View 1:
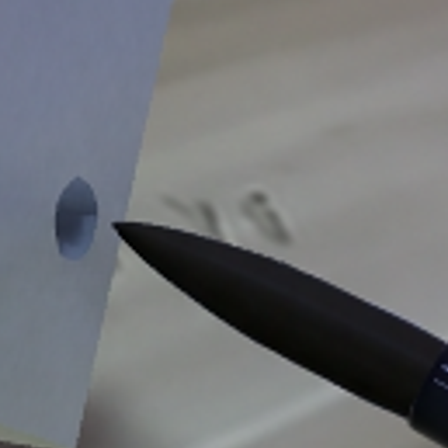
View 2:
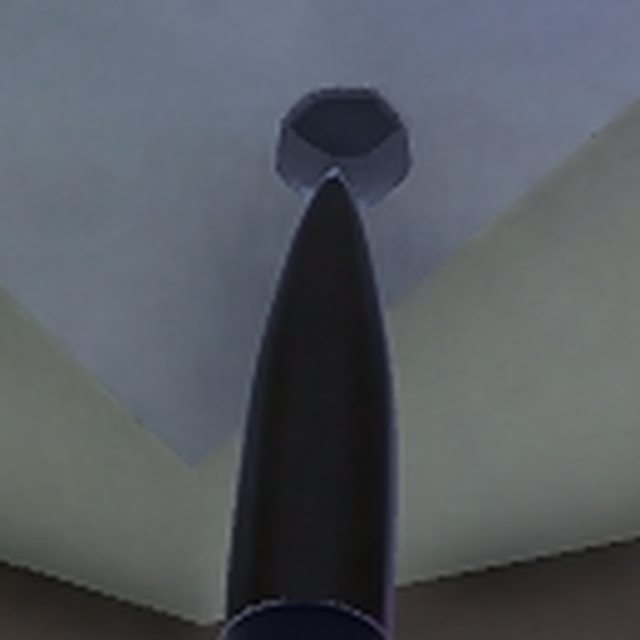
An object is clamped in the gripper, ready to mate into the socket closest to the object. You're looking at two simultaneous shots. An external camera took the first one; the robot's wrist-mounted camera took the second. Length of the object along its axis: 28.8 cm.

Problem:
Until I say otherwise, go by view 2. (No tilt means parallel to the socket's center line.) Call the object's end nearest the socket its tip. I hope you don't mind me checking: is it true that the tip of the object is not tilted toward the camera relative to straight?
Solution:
No
